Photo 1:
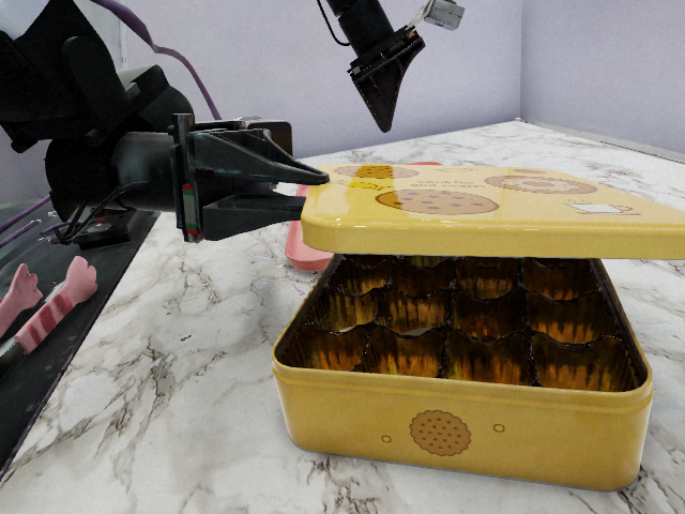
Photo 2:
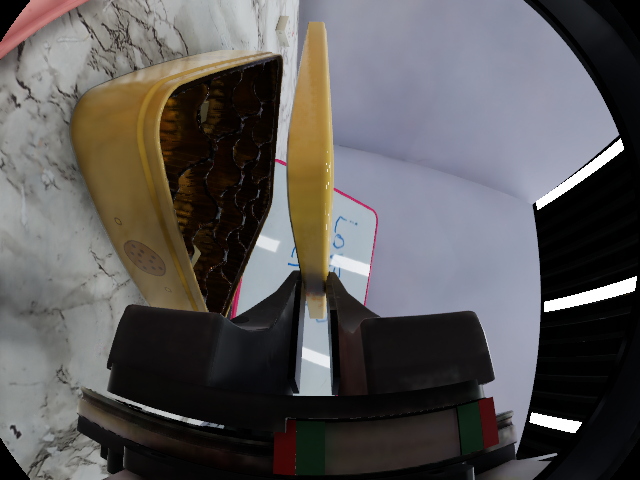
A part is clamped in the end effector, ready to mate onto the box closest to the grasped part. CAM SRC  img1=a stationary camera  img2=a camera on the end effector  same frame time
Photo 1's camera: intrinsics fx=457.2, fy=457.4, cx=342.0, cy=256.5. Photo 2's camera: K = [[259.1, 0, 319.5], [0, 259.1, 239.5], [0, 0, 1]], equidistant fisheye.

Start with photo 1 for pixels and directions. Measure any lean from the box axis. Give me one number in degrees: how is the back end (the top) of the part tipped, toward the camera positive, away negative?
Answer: -8°

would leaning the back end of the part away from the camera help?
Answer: no

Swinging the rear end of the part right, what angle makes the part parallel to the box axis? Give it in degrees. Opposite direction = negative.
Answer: -8

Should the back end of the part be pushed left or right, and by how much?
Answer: Left, 8°

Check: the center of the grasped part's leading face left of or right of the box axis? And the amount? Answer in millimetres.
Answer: right, 9.8 mm

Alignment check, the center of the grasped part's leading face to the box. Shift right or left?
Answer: left

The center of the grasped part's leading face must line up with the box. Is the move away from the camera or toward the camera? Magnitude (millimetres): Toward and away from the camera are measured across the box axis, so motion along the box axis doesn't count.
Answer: toward, 11.0 mm

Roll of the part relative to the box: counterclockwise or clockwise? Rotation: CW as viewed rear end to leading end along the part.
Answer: counterclockwise

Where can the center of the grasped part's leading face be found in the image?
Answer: (463, 207)

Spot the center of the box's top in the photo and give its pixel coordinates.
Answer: (449, 283)

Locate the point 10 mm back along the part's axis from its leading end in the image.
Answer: (465, 191)

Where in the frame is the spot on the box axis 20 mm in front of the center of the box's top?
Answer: (448, 254)

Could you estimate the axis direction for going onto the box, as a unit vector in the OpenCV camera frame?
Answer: [0.14, 0.89, 0.43]

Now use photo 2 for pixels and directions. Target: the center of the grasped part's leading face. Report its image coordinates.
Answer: (308, 171)

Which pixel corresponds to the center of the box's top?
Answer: (246, 180)

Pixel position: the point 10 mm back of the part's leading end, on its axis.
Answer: (321, 171)

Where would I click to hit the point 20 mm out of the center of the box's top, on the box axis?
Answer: (270, 184)

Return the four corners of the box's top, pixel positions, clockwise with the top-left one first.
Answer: (150, 92), (285, 52), (273, 204), (218, 339)

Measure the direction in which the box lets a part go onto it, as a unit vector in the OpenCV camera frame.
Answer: [-0.98, -0.20, -0.01]

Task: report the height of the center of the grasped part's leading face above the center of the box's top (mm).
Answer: 45.8 mm

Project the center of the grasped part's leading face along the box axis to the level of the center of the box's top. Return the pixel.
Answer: (250, 161)

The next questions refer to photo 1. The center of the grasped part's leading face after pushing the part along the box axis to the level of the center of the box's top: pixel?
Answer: (465, 274)
